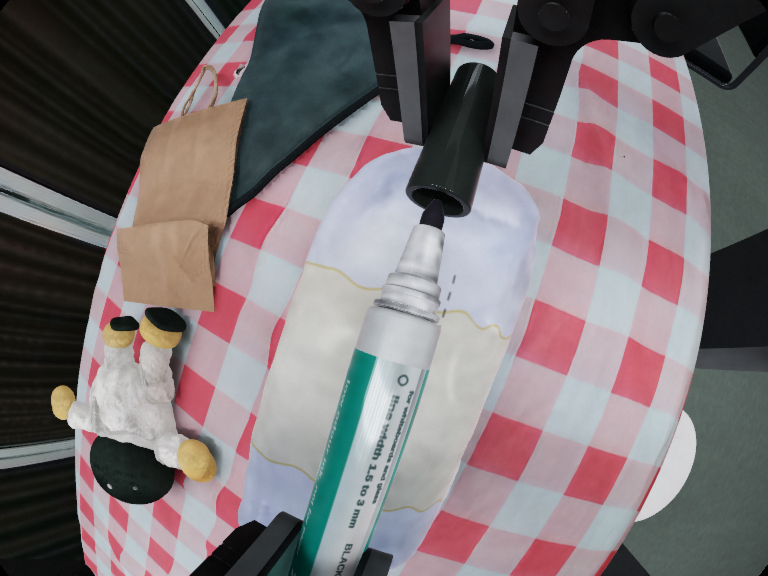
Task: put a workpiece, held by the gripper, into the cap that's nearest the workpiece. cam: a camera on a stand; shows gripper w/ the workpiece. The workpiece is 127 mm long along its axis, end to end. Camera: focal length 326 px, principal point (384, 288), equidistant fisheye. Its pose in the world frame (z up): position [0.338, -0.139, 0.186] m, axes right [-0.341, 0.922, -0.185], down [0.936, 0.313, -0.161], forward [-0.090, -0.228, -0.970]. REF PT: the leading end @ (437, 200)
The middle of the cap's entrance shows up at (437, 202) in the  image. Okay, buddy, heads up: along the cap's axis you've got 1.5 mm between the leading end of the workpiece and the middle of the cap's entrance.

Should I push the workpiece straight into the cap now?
Not yet. Swing the workpiece's rear end 3° left and 2° to the far side, pivoting on its leading end. Move the workpiece 5 mm to the far side. Then guide it straight in.
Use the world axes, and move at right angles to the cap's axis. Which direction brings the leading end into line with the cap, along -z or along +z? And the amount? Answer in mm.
5 mm -z
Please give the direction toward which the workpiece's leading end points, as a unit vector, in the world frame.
[-1.00, -0.06, -0.03]
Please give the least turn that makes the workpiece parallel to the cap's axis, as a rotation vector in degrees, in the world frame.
[0, 2, -4]
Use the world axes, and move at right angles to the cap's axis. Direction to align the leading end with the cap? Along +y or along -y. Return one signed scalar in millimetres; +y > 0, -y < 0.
-1
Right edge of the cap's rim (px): (462, 211)
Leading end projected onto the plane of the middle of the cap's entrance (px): (439, 194)
